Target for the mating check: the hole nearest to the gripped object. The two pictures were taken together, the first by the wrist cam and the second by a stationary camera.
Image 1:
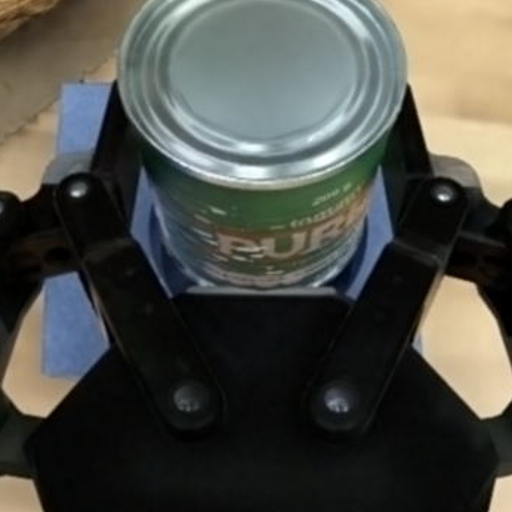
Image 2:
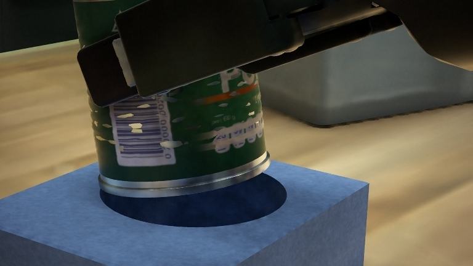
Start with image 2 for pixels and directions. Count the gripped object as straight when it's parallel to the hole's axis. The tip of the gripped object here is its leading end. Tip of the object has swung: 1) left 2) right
2
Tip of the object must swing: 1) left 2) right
1
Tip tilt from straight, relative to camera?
5° toward the camera.
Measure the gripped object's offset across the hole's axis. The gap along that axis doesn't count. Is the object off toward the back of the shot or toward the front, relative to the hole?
Toward the back
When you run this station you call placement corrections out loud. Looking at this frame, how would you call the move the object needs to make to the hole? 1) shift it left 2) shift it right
2
